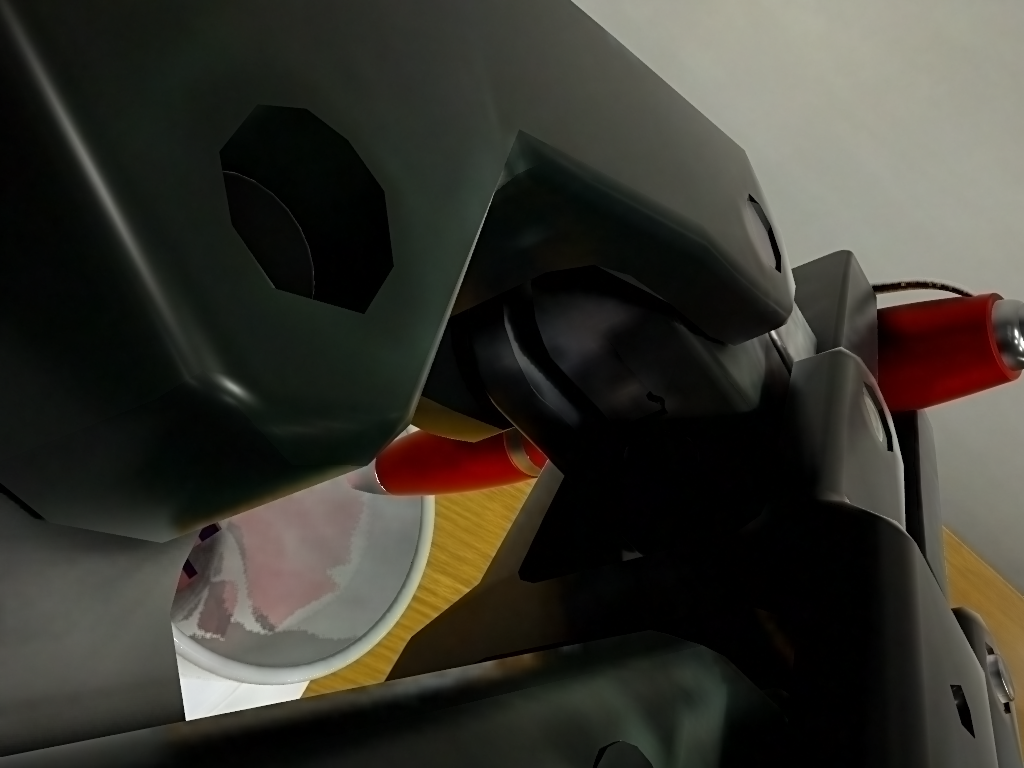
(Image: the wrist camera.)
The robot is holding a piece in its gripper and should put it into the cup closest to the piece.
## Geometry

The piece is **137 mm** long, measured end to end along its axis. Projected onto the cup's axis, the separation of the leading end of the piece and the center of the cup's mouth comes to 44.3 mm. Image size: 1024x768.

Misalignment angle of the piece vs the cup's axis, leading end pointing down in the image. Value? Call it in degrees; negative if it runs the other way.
-1
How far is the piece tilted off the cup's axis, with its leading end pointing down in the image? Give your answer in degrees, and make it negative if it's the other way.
-1
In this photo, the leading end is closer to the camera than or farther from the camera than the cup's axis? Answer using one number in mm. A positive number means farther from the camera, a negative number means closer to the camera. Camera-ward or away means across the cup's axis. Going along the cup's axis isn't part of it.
-12.0
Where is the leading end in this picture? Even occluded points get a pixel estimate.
(353, 478)
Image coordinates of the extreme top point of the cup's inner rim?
(253, 326)
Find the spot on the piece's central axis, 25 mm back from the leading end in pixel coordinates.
(431, 461)
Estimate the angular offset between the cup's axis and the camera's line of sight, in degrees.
31
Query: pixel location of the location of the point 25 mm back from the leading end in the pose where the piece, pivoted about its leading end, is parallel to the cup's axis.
(430, 459)
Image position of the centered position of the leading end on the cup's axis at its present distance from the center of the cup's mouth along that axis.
(400, 464)
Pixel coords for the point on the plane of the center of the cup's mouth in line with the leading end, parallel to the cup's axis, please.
(248, 504)
